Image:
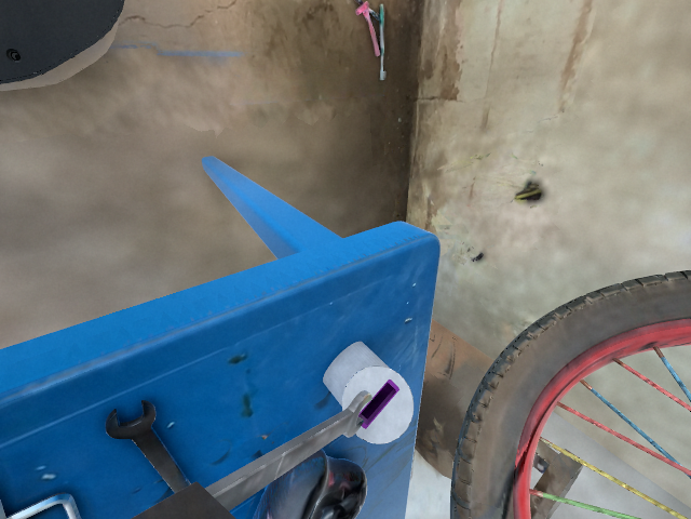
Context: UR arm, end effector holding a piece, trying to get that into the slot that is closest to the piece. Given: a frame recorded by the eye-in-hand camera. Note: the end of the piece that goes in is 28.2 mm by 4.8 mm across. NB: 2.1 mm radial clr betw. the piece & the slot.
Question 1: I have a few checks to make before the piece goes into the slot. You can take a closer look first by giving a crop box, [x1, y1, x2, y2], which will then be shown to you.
[250, 319, 450, 519]
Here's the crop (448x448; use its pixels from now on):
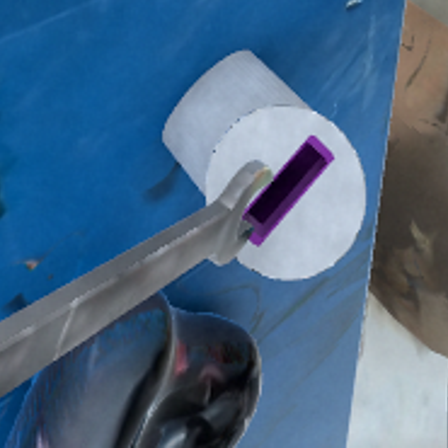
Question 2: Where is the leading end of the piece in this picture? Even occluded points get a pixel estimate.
(257, 200)
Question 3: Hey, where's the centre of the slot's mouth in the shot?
(285, 189)
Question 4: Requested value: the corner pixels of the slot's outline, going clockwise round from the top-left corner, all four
(308, 141), (328, 161), (261, 239), (241, 217)
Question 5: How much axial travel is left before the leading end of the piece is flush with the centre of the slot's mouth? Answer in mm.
Unclear when looking along the axis: roughly 6 to 32 mm. A look from the side would settle it.
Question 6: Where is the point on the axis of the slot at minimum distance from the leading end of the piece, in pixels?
(288, 201)
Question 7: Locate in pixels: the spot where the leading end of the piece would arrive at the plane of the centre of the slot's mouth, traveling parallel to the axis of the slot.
(258, 188)
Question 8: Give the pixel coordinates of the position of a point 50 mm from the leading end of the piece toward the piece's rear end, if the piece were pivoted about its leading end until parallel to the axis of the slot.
(257, 229)
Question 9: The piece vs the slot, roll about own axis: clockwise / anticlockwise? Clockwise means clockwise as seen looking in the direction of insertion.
Anticlockwise
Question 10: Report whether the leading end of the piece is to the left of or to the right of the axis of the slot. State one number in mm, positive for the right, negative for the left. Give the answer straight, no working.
-9
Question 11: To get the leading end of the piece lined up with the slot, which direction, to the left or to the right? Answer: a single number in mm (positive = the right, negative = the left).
9
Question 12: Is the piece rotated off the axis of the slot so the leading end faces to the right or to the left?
Right
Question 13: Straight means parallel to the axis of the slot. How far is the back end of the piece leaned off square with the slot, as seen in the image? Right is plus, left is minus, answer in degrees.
-25°
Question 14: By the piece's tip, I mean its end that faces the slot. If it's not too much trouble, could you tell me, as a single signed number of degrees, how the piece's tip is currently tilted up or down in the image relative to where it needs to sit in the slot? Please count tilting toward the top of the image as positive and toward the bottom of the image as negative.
+7°
